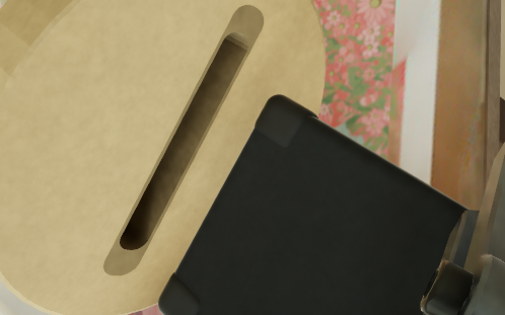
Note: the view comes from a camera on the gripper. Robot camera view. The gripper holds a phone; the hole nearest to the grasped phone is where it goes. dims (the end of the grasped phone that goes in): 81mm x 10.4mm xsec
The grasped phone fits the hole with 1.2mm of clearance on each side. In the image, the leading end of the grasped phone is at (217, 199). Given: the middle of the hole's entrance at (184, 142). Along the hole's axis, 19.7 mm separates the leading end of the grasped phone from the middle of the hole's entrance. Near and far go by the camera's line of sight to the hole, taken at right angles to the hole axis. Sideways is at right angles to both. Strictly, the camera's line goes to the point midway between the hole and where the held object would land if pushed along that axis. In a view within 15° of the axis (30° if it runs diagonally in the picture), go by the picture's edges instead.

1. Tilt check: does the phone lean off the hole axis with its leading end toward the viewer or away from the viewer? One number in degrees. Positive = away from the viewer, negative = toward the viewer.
0

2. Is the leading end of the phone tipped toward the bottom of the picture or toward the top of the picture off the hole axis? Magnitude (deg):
0 degrees

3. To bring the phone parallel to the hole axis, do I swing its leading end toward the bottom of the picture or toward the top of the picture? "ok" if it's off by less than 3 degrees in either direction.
ok

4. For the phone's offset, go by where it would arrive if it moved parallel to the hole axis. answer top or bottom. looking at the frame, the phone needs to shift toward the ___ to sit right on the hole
top

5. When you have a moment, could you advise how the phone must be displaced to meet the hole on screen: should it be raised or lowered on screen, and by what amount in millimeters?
Raised, 7.9 mm

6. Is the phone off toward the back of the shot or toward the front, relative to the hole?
Toward the back

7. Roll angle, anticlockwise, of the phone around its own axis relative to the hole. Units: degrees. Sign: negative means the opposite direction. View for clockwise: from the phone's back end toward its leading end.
-1
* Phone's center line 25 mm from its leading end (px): (268, 240)
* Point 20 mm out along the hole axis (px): (221, 170)
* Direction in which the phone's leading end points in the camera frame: [-0.67, -0.38, 0.64]
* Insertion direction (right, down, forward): [-0.67, -0.38, 0.64]
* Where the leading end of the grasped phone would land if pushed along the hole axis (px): (182, 170)
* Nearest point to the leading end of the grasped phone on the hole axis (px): (221, 170)
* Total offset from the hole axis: 11.1 mm
